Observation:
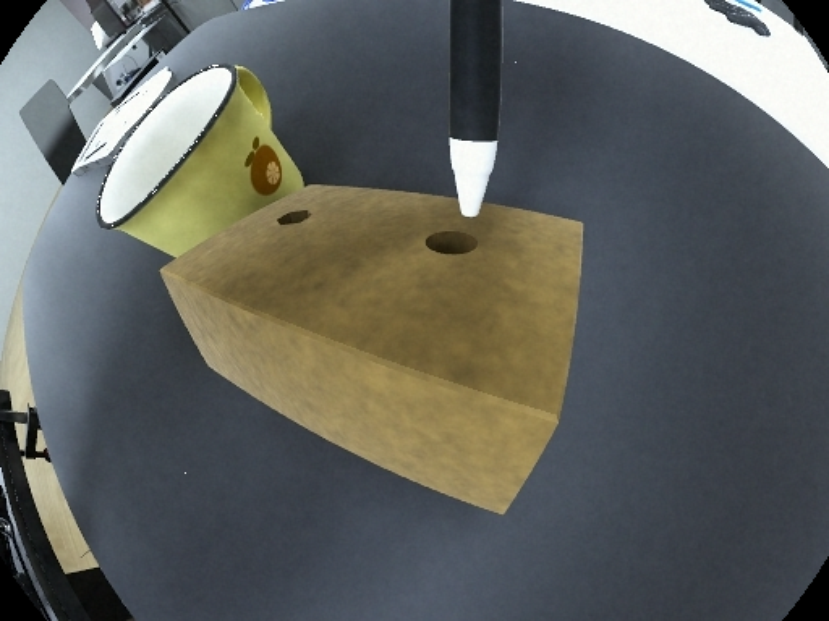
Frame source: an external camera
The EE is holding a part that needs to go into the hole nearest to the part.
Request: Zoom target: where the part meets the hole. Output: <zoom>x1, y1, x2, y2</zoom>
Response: <zoom>310, 30, 580, 300</zoom>
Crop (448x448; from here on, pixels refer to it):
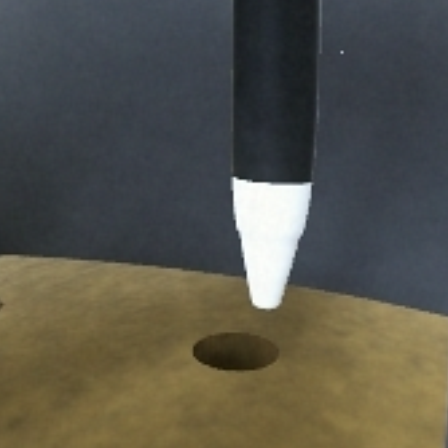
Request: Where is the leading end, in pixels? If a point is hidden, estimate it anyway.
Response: [265, 304]
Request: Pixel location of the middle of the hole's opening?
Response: [235, 350]
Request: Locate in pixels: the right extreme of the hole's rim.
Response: [279, 352]
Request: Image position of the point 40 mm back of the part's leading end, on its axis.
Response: [276, 16]
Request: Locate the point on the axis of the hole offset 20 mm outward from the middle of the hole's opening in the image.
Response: [237, 218]
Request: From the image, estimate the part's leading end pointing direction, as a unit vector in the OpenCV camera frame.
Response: [0.02, 0.78, 0.63]
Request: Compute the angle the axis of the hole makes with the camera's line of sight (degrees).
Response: 64°
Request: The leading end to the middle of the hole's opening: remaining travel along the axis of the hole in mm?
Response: 7.4 mm
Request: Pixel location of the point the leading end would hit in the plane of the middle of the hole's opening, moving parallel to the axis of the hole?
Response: [263, 350]
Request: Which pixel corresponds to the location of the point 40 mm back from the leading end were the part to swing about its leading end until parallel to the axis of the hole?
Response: [269, 16]
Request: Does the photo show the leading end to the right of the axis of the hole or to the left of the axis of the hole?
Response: right
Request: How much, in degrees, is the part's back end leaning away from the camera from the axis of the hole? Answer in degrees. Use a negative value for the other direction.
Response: -1
